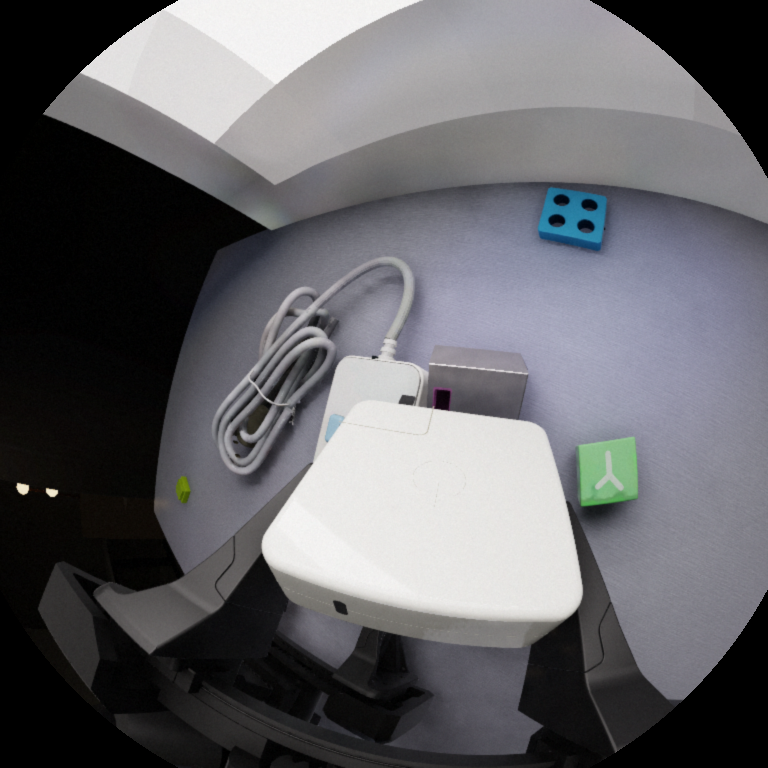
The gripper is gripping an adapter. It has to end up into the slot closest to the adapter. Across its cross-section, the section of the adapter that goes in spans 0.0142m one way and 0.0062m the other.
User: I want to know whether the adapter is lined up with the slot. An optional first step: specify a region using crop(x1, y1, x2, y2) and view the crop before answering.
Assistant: crop(310, 350, 480, 520)
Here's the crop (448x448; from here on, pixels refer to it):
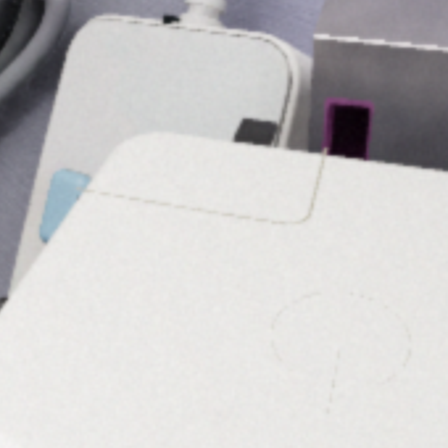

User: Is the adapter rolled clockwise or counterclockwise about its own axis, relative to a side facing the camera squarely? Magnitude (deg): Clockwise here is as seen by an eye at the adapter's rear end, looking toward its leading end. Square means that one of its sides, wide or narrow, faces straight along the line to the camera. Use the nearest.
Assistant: counterclockwise, 15 degrees

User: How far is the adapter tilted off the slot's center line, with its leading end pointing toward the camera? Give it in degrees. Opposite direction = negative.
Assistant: -1

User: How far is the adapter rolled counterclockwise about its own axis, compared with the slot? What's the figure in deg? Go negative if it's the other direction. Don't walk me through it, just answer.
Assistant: -2

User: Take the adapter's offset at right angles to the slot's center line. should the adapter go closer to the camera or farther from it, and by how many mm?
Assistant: closer to the camera, 3.1 mm

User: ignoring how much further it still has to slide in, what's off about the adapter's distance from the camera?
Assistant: it's too far

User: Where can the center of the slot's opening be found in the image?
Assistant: (346, 143)

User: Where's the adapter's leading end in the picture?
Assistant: (258, 155)

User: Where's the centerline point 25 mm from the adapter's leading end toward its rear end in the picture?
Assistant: (224, 242)

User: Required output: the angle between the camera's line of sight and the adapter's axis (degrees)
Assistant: 32 degrees

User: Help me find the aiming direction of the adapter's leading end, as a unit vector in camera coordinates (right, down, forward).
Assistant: [0.26, -0.43, 0.87]

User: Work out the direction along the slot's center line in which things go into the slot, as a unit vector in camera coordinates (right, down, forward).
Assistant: [0.26, -0.44, 0.86]

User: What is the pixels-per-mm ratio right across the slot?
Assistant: 5.7

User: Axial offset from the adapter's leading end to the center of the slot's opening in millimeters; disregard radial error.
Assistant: 6.4 mm

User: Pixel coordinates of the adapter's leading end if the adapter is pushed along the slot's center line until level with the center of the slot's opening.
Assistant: (265, 136)

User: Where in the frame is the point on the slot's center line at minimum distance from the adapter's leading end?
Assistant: (342, 163)

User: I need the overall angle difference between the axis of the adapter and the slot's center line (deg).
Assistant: 1 degree
